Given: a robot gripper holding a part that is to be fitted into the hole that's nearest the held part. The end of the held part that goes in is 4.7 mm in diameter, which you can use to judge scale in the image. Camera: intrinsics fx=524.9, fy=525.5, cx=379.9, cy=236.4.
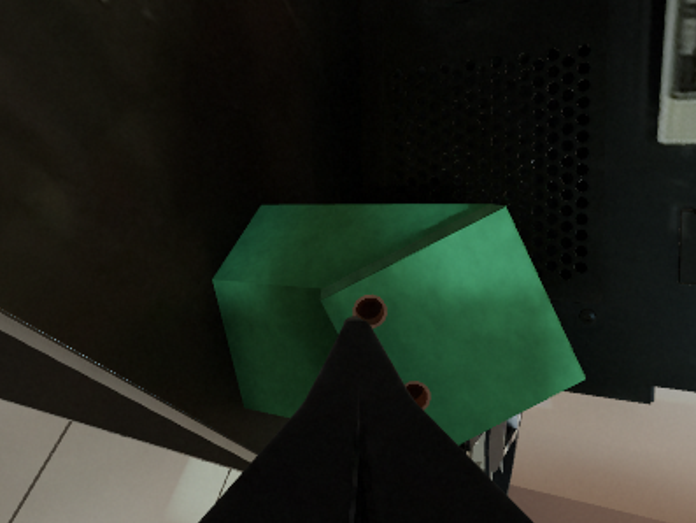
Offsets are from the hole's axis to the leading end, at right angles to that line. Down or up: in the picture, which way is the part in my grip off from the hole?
down
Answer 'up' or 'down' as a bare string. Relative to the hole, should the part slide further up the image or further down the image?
up
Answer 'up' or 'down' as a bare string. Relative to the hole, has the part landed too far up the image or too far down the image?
down
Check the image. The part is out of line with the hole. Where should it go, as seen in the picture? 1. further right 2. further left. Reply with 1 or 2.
1
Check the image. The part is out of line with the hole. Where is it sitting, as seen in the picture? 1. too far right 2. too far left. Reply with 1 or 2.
2
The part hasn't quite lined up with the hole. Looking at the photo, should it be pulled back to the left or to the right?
It should be pulled back to the right.
